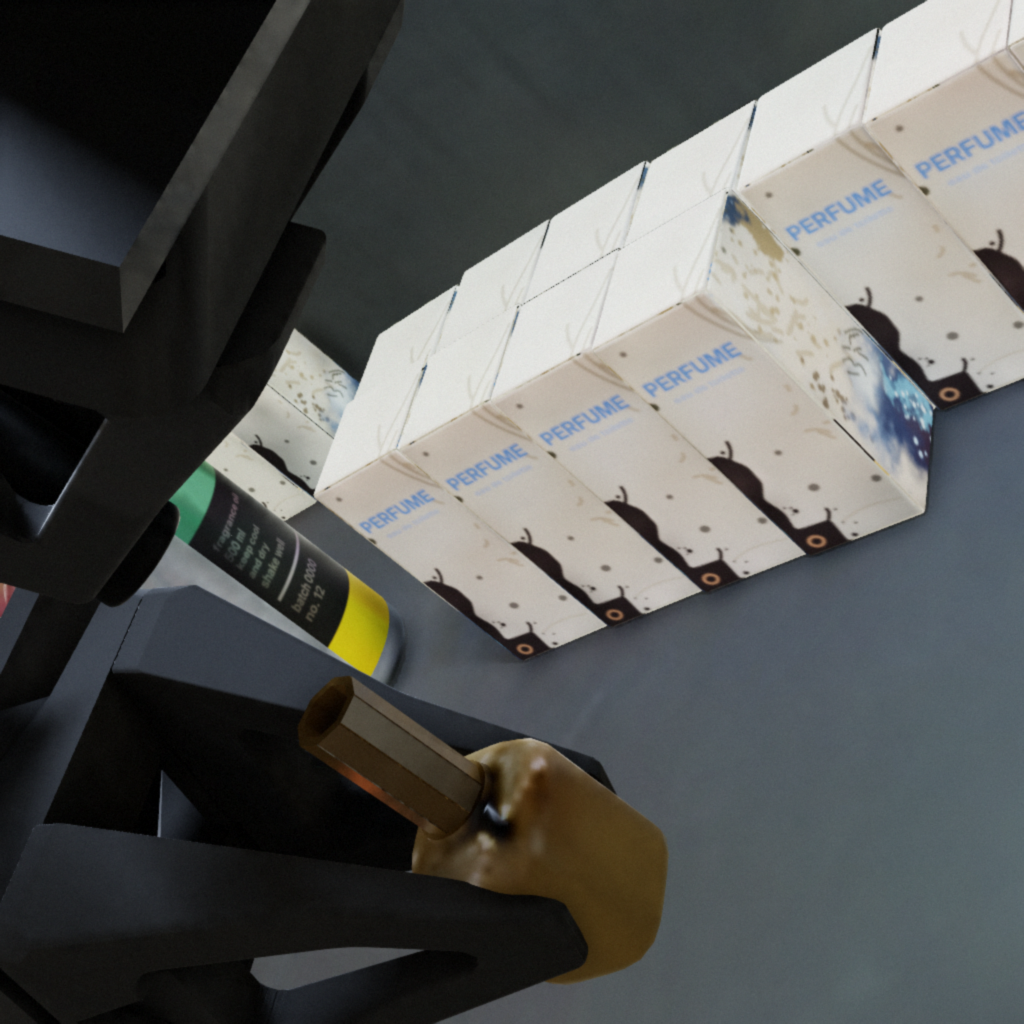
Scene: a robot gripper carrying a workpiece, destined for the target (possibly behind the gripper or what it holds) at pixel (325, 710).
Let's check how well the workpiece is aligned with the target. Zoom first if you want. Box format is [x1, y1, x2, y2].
[0, 260, 580, 840]
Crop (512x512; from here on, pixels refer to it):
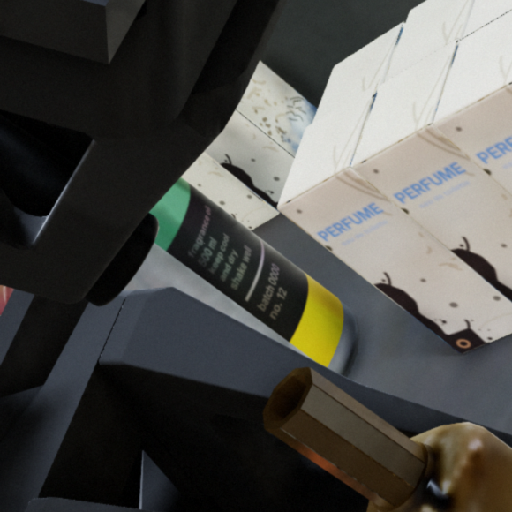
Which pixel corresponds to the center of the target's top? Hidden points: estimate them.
(286, 397)
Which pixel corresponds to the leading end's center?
(130, 264)
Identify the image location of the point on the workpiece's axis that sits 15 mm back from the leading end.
(43, 208)
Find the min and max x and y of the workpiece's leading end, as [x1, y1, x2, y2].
[99, 219, 162, 309]
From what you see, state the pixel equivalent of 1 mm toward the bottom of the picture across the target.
6.4
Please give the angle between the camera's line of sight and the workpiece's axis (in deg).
78
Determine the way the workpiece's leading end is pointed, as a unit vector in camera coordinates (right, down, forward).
[0.75, 0.55, 0.37]
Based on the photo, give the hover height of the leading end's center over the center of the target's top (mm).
33.3
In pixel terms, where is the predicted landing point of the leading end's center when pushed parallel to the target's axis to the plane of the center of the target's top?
(294, 382)
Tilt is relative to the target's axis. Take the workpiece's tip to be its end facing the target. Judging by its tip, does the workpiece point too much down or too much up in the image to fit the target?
up
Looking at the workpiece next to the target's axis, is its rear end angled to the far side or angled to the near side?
Far side
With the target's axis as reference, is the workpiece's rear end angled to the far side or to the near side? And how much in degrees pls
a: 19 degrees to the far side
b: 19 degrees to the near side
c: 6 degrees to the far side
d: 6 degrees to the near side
c
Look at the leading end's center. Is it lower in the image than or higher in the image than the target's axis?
Higher
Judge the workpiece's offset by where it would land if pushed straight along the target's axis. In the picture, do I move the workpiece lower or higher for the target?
Move it lower in the picture.
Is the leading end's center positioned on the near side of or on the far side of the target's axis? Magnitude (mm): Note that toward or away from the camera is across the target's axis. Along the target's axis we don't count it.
1.2 mm to the far side
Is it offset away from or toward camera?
Away
